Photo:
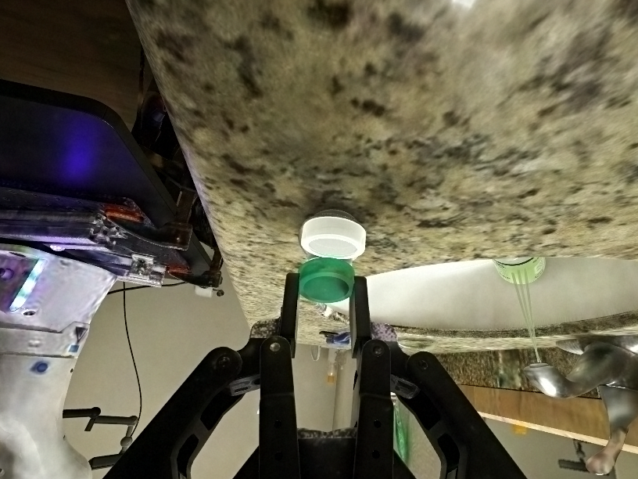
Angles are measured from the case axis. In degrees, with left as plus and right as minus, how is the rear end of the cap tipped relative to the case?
-4°

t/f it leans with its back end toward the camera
true

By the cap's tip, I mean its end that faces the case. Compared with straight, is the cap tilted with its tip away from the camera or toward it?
It's tilted with its tip away from the camera.

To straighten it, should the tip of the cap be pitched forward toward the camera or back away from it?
The tip should be pitched forward toward the camera.

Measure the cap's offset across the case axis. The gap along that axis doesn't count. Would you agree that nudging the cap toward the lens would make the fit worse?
Yes
